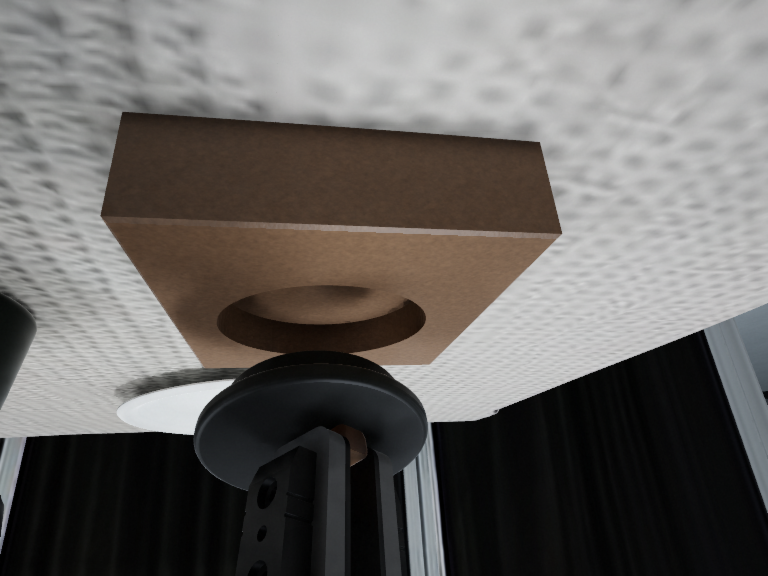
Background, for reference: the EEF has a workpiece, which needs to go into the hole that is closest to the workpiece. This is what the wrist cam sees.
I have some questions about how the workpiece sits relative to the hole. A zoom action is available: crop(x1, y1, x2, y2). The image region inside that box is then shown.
crop(160, 176, 560, 576)
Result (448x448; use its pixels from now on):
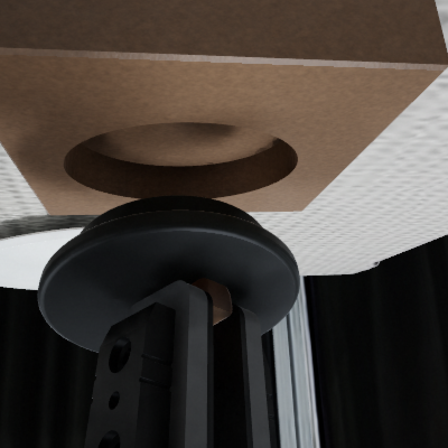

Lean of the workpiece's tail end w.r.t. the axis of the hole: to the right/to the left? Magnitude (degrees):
Right, 1 deg

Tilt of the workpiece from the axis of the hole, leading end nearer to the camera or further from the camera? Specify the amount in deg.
Further, 24 deg
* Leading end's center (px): (173, 257)
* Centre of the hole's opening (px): (183, 169)
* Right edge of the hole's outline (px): (295, 167)
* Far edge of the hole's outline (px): (183, 200)
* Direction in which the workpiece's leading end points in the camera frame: [-0.11, -0.67, 0.73]
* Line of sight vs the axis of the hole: 71 deg

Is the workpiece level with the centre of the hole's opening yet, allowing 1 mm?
No
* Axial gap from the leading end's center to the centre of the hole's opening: 23 mm
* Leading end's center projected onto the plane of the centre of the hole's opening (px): (173, 169)
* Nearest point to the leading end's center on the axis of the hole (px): (184, 257)
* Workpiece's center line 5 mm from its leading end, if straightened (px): (173, 278)
